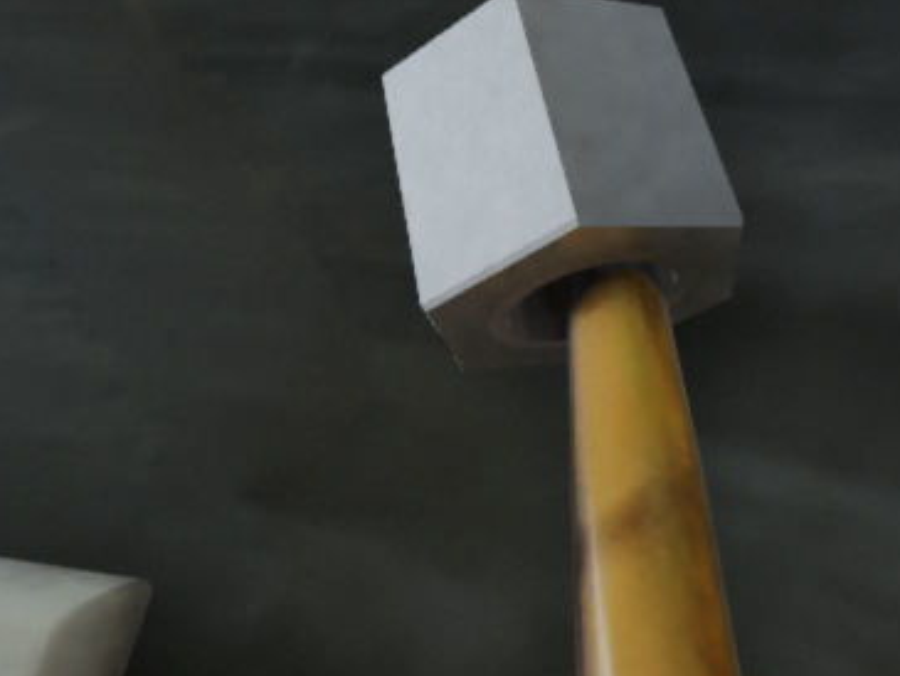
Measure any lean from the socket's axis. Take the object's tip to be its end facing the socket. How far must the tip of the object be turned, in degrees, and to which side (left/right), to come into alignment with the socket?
8 degrees, left

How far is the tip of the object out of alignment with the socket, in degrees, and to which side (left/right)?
8 degrees, right

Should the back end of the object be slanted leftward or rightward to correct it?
It should be slanted rightward.

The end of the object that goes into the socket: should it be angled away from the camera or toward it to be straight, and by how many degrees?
Toward the camera, 18°

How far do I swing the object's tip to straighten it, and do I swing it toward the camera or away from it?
18°, toward the camera

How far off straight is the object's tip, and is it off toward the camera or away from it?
18°, away from the camera

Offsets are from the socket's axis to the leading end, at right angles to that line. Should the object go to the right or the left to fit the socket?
It should go to the left.

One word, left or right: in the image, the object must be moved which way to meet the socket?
left

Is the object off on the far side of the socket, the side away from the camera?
No

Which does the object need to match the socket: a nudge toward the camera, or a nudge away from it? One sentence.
It needs a nudge away from the camera.

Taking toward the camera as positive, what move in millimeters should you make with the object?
-4 mm
